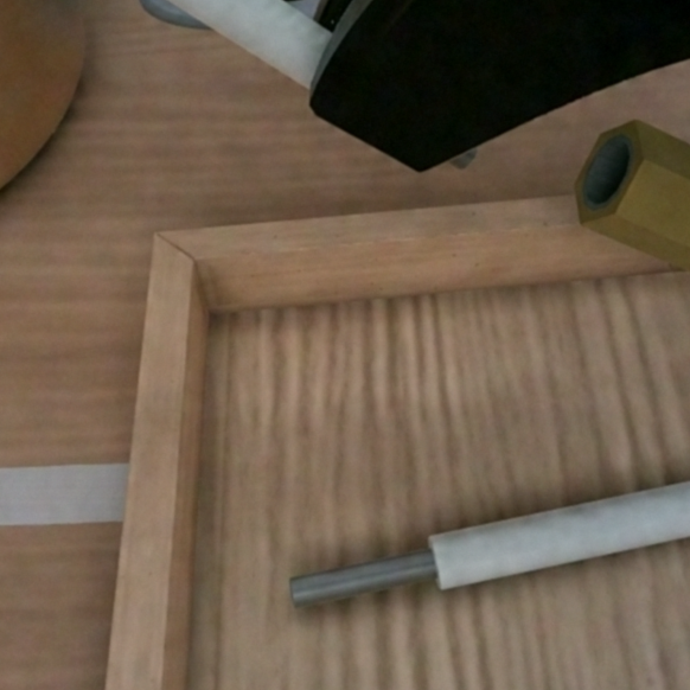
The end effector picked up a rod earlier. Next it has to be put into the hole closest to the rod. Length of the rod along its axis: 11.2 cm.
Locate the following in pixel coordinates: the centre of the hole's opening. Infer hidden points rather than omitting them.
x=607, y=172
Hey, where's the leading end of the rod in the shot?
x=468, y=156
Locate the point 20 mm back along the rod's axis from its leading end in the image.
x=361, y=87
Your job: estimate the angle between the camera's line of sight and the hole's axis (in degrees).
61
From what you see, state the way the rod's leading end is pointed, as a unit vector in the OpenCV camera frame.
[0.78, 0.43, 0.45]
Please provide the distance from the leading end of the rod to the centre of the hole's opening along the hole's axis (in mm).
17.7
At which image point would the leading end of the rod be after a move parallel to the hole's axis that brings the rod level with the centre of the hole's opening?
x=564, y=198
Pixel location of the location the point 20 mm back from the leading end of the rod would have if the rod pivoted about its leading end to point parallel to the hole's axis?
x=348, y=105
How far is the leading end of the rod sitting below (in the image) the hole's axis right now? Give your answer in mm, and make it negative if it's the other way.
+6.1
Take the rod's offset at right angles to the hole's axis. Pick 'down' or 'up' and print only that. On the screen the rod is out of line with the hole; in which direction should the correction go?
up
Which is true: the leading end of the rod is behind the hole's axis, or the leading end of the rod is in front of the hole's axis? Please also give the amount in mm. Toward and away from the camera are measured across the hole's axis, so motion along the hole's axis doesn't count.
8.5 mm behind
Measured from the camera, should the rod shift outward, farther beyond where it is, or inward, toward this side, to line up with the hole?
Inward
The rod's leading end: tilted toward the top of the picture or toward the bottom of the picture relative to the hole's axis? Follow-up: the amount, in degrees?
9° down
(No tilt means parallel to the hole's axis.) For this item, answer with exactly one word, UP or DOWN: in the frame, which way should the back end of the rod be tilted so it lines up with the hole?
DOWN
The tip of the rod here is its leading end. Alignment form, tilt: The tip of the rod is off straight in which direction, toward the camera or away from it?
The tip is off straight by 4° away from the camera.
